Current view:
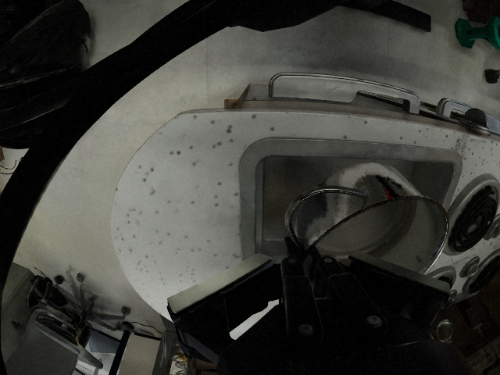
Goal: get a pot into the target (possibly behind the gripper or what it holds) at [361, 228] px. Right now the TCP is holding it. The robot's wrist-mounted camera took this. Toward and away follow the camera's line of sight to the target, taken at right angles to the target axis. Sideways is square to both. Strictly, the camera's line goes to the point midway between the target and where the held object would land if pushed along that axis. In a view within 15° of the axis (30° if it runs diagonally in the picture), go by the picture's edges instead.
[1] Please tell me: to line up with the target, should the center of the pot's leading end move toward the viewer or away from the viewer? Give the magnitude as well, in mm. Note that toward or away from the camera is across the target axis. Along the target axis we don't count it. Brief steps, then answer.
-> Leading end at (355, 215), target at (361, 228)
Gap along the axis ≈ 12.9 mm
Pushed straight in, it lands at (350, 207)
Its miss has a component of 23.4 px toward the viewer
Scale that way ≈ 0.7 px/mm
Offset = 23.4 / 0.7 = 33.4 mm
=> away, 33.4 mm
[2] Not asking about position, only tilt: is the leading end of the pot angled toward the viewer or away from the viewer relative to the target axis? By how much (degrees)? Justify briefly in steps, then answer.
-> If it were straight, the pot would be seen about 42° from end-on
It's seen about 45° from end-on
Its back end leans 45 - 42 = 3° away from the viewer, so its leading end points toward the viewer
=> toward, 3°
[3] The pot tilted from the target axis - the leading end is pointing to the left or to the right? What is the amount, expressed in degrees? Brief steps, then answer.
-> Leading end at (355, 215)
30 mm back along its center line: (365, 237)
If it were straight, that would be at (367, 235)
The difference has a component of 2.5 px to the left
At about 1.18 px/mm, that's 2.5 / 1.18 = 2.1 mm
Its back end leans asin(2.1 / 30) = 4° that way, so its leading end points to the right
=> right, 4°
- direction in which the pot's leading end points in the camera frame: [0.04, -0.54, 0.84]
